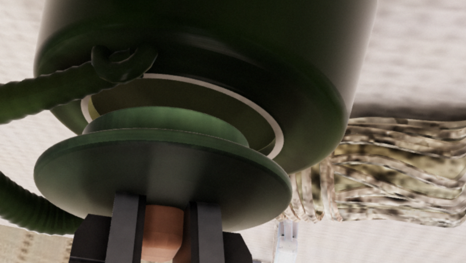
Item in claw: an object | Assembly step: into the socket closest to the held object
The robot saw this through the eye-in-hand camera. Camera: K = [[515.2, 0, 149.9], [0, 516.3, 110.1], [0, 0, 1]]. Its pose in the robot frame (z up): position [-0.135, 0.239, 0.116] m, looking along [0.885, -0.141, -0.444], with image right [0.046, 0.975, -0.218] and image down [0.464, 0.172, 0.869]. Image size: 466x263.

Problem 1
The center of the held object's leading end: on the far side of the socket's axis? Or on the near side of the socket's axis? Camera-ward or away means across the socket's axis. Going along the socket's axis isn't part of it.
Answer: Near side

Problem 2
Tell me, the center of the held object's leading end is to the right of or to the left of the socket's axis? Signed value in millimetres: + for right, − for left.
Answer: -2.8

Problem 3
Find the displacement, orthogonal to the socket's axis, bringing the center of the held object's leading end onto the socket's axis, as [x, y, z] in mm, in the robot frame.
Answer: [10.0, 1.8, 0.0]

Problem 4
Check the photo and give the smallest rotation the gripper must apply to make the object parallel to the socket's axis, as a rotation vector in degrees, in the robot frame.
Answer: [8, 2, 0]

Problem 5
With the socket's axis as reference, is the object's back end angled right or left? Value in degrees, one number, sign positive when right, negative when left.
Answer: 8

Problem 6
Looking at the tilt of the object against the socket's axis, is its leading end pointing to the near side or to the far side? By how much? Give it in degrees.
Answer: Far side, 3°

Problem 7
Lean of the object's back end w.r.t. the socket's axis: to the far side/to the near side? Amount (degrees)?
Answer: Near side, 3°

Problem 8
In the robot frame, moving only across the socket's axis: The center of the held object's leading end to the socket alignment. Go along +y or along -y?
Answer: +y
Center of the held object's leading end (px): (164, 147)
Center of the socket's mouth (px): (179, 130)
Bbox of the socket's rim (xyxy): [88, 78, 275, 169]
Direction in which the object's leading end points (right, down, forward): [0.08, -0.87, 0.49]
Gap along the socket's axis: 10.2 mm
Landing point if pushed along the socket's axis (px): (172, 112)
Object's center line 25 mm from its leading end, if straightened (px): (142, 245)
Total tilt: 8°
